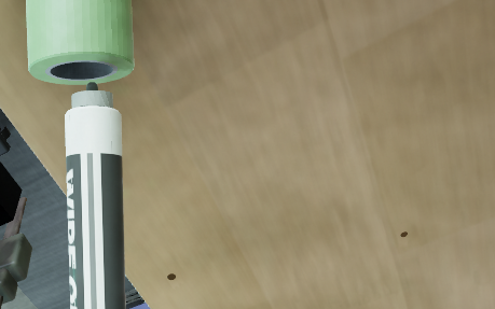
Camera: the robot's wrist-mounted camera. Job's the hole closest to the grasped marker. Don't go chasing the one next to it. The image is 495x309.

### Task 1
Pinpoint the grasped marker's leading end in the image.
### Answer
[92, 81]
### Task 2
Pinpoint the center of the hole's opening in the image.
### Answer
[81, 71]
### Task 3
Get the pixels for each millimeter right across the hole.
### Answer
3.1
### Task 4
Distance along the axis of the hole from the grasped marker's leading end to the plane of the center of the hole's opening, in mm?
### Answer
4.7 mm
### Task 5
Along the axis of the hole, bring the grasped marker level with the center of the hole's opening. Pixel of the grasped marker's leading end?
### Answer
[91, 67]
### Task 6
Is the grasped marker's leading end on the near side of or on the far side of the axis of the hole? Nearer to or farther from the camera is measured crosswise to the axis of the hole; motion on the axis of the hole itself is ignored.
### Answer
Near side
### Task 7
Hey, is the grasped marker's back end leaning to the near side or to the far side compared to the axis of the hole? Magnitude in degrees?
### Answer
0°
